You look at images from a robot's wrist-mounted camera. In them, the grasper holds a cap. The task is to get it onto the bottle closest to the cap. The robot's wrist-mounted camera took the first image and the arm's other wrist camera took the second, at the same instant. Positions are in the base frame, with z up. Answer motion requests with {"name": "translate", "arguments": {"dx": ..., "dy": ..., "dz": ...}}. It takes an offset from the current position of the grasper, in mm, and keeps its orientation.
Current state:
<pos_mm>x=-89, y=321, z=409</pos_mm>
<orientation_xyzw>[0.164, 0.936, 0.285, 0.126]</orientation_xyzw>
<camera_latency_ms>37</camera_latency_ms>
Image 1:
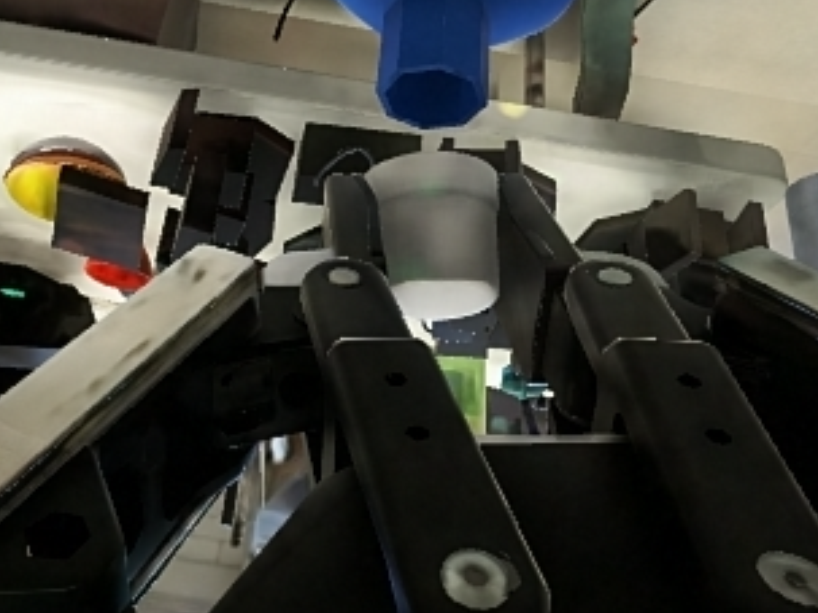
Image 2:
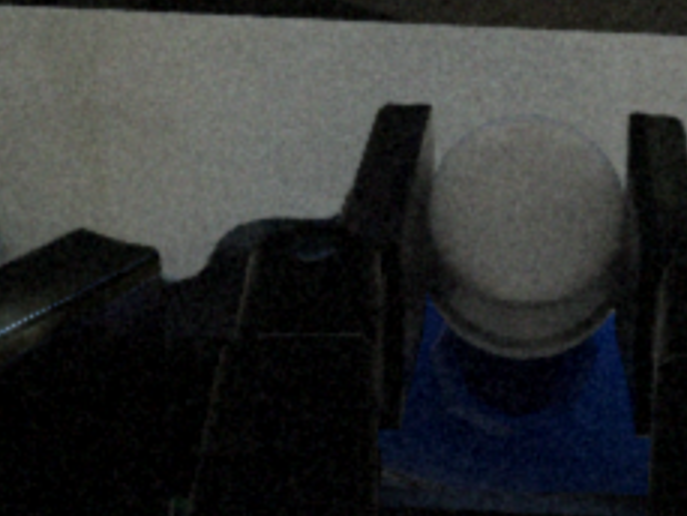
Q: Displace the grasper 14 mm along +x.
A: {"name": "translate", "arguments": {"dx": 14, "dy": 0, "dz": 0}}
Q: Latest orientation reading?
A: [0.164, 0.936, 0.285, 0.126]
